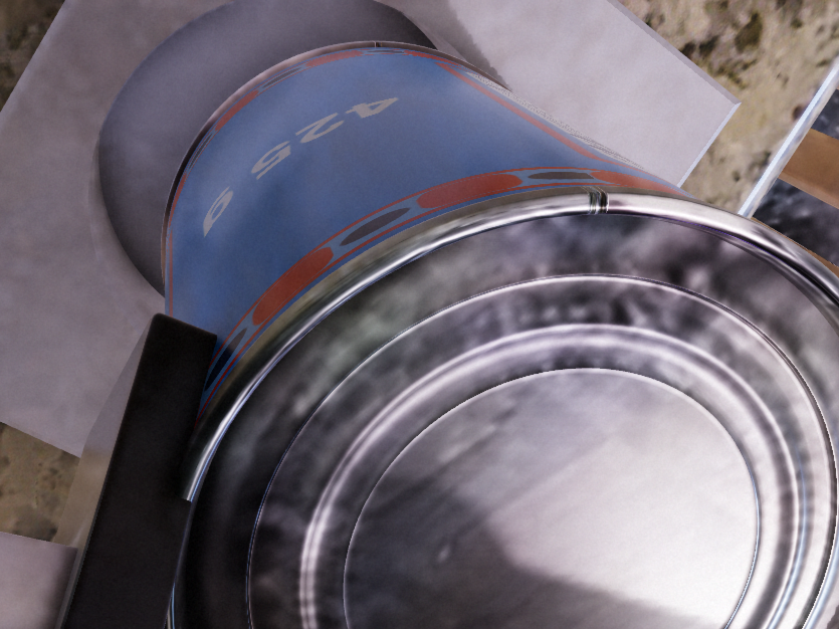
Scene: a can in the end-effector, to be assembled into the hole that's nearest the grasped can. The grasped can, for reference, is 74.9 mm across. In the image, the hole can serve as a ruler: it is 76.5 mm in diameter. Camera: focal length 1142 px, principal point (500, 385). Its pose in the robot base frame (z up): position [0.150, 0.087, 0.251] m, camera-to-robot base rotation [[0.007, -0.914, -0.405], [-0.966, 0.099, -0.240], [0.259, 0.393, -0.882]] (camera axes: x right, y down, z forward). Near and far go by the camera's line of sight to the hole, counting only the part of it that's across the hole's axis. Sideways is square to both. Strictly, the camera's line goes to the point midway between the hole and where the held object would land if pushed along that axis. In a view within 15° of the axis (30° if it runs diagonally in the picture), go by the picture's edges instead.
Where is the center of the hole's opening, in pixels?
(314, 214)

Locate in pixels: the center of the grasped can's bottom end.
(377, 255)

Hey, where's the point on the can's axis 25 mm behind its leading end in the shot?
(402, 298)

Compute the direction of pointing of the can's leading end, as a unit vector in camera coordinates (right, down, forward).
[-0.26, -0.38, 0.89]

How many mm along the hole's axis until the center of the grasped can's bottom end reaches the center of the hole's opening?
4.6 mm

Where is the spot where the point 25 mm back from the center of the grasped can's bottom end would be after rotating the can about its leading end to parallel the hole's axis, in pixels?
(402, 301)

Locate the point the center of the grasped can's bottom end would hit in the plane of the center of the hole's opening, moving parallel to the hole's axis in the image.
(373, 248)

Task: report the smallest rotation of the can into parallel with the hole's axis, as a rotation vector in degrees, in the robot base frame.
[0, -1, 0]

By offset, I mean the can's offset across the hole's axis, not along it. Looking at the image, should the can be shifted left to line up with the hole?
Yes

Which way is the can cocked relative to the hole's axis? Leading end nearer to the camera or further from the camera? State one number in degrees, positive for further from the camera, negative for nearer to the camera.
1

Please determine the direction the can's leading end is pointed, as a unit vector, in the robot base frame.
[-0.01, 0.00, -1.00]

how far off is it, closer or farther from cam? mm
farther, 10.6 mm

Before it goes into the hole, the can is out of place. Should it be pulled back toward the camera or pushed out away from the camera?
Pulled back

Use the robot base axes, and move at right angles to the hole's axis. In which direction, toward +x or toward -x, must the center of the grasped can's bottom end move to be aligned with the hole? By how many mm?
7.1 mm +x

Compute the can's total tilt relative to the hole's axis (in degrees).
1
